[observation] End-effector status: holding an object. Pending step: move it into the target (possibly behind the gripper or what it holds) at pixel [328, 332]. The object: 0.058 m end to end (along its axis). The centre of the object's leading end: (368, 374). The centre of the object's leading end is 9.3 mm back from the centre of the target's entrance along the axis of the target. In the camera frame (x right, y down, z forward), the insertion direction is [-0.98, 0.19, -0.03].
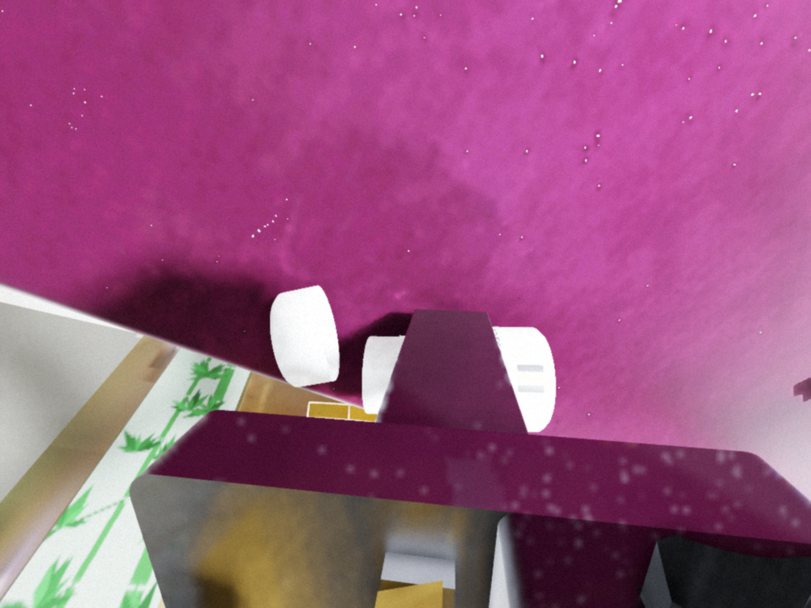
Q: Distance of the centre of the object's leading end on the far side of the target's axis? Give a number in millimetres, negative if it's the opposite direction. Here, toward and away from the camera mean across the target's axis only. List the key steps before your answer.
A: Leading end at (368, 374), target at (328, 332)
Gap along the axis ≈ 9.3 mm
Pushed straight in, it lands at (341, 379)
Its miss has a component of 4.8 px away from the camera
Scale that way ≈ 0.57 px/mm
Offset = 4.8 / 0.57 = 8.4 mm
So: 8.4

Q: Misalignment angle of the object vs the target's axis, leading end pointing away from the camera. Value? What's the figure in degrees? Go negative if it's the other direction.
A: 4

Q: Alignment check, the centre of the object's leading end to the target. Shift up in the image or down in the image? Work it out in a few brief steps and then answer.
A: Leading end at (368, 374), target at (328, 332)
Gap along the axis ≈ 9.3 mm
Pushed straight in, it lands at (341, 379)
Its miss has a component of 48.5 px down in the image
Scale that way ≈ 3.02 px/mm
Offset = 48.5 / 3.02 = 16.1 mm
So: up

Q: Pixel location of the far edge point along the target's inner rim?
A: (336, 333)

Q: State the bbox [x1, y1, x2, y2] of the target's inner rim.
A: [317, 292, 338, 372]

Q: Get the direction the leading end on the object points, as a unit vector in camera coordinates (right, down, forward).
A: [-1.00, -0.01, 0.05]

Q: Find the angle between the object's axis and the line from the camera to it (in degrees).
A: 81°

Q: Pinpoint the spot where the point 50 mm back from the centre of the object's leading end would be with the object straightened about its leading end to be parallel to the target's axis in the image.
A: (509, 346)
